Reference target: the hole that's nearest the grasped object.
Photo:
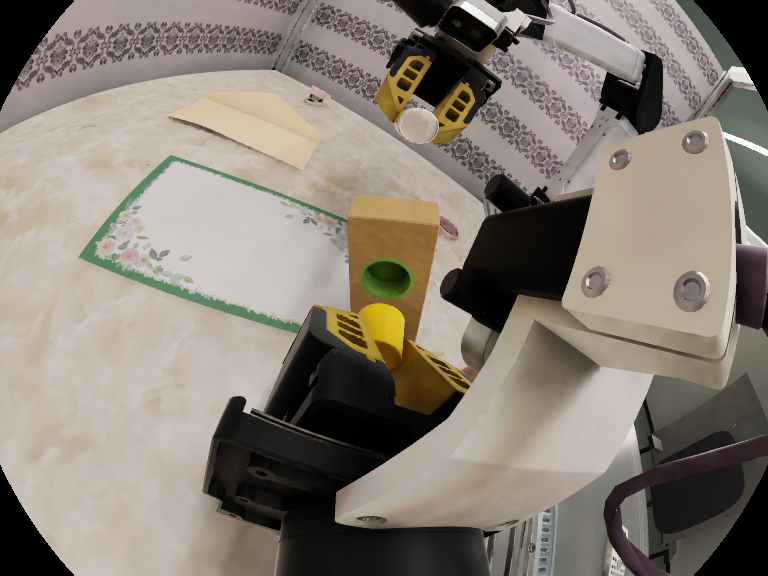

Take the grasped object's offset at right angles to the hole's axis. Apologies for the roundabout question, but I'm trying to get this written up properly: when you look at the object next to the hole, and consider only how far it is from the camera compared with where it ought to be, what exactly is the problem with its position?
It's too close to the camera
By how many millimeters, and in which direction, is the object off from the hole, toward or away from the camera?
2.8 mm toward the camera
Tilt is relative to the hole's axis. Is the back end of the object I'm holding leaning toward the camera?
Yes.
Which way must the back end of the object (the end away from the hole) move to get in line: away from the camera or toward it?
Away from the camera
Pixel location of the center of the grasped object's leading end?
(381, 320)
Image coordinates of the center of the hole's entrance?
(386, 280)
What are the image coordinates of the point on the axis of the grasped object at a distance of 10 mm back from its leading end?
(379, 334)
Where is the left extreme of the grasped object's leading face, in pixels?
(358, 316)
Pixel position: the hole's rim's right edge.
(410, 283)
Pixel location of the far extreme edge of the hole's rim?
(384, 296)
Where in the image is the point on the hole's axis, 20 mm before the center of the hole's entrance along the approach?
(383, 302)
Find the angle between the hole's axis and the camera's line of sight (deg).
42.2
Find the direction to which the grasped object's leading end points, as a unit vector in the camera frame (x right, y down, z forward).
[0.10, -0.64, 0.77]
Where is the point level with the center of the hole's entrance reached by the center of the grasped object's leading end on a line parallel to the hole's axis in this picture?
(387, 276)
